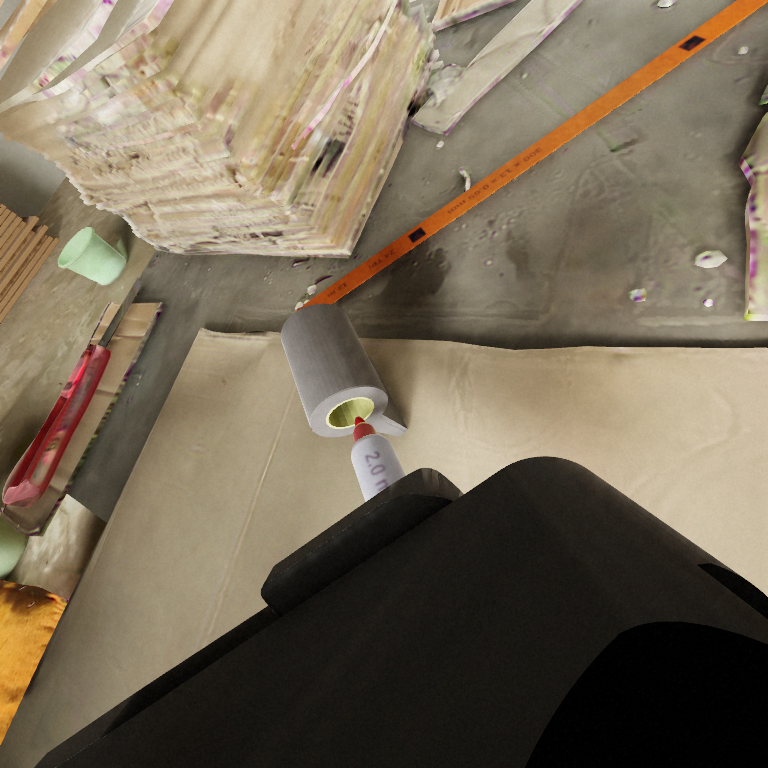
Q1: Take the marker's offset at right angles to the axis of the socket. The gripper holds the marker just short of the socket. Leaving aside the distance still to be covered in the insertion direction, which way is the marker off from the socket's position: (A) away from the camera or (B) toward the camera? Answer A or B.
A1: A

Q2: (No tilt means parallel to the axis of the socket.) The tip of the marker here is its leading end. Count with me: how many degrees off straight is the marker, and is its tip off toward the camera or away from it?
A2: 15 degrees, away from the camera.

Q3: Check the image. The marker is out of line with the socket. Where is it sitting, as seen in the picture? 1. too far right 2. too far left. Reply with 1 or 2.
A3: 1

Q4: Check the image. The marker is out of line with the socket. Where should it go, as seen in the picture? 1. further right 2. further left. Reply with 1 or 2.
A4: 2
